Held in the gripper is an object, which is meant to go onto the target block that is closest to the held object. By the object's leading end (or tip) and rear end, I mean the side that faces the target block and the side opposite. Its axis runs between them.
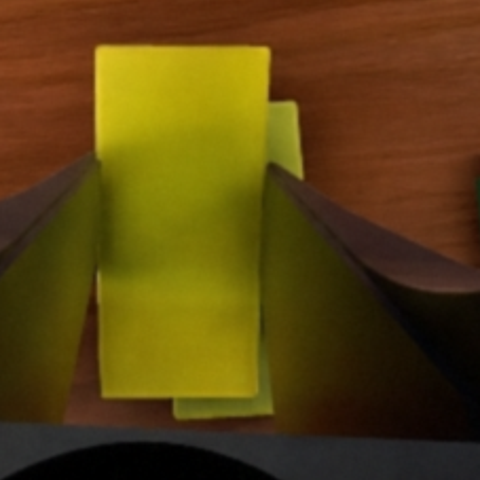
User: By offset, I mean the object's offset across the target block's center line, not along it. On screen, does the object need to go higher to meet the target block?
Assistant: No
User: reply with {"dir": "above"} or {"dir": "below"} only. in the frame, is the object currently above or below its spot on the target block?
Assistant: {"dir": "above"}
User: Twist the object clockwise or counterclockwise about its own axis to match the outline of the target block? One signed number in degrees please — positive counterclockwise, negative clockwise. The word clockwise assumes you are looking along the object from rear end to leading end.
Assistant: 3.3
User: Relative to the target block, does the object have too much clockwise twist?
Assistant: Yes.
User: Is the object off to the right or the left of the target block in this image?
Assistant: The left
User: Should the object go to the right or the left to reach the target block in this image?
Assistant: The right
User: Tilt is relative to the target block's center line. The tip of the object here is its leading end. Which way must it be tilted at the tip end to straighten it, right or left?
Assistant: right
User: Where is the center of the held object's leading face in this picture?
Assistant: [181, 227]
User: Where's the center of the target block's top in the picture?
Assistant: [237, 252]
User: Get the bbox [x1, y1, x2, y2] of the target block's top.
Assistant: [157, 98, 326, 422]
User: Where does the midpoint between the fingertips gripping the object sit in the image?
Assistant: [177, 174]
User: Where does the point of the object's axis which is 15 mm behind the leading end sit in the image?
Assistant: [182, 228]
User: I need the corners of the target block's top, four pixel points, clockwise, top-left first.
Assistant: [157, 107], [297, 98], [326, 414], [171, 422]
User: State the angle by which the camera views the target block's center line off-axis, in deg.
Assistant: 2.6
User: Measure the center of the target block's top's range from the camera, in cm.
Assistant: 15.5 cm
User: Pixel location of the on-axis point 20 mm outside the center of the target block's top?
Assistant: [238, 258]
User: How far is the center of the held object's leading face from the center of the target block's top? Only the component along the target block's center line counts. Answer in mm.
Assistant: Can't tell exactly when looking along the axis: probably 0 to 13 mm. A side view would settle it.
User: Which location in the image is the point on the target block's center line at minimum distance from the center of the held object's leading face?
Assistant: [237, 254]
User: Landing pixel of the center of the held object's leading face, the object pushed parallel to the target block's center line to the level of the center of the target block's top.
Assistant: [183, 227]
